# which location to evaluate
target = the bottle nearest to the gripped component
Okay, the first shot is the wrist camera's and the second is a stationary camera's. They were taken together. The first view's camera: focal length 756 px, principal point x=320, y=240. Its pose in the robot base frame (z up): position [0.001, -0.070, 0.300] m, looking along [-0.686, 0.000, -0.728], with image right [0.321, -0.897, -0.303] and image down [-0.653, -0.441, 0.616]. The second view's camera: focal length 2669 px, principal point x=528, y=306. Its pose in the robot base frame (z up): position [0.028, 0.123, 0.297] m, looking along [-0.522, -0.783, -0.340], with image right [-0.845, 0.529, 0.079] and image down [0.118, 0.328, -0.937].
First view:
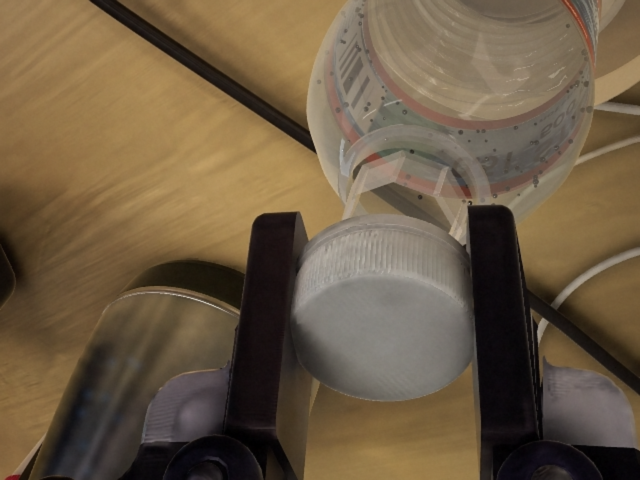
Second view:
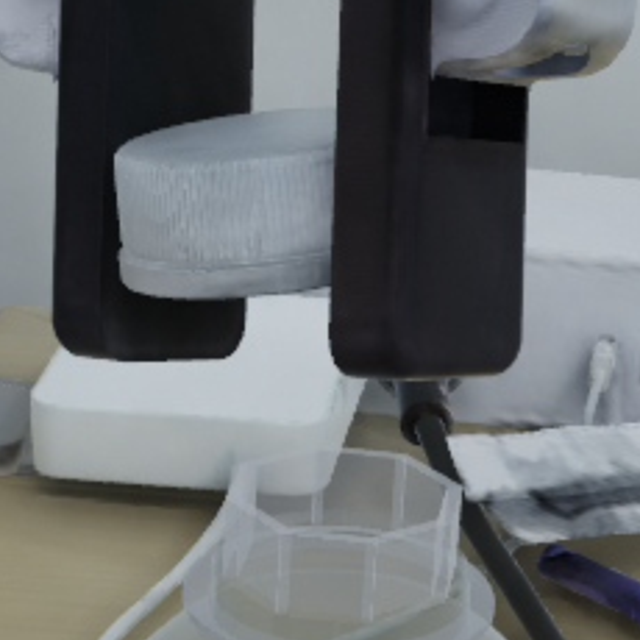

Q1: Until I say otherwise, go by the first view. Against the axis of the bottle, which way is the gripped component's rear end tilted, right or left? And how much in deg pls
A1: Right, 12°

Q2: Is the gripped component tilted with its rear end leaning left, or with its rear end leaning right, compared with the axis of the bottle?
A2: Right

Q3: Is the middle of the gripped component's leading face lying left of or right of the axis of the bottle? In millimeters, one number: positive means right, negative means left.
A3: 1.0

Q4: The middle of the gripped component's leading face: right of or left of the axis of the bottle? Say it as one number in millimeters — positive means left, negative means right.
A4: -1.0

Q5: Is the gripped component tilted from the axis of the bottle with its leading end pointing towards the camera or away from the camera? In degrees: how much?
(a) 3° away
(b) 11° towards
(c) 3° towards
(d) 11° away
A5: a

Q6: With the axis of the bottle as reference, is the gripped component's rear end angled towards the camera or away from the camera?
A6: Towards

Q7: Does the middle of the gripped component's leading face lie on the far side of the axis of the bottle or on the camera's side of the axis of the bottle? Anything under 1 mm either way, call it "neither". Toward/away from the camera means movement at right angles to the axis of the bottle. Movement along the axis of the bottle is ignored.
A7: Camera's side

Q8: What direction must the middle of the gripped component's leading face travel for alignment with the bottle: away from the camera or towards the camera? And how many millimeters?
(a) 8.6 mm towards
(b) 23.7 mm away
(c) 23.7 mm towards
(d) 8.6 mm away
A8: d
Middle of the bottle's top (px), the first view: x=399, y=227
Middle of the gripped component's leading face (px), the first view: x=384, y=286
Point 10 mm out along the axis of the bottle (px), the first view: x=386, y=261
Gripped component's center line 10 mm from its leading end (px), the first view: x=382, y=332
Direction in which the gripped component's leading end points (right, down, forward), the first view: [0.10, -0.63, 0.77]
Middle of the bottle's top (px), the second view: x=345, y=492
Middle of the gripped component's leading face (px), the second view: x=278, y=262
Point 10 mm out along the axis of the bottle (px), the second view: x=351, y=396
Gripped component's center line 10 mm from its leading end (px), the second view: x=265, y=155
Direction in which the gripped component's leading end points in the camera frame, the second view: [0.10, 0.97, 0.23]
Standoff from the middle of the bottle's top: 24.7 mm
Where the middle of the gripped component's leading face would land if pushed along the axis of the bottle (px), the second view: x=266, y=507
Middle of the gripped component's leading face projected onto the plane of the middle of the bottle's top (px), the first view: x=417, y=195
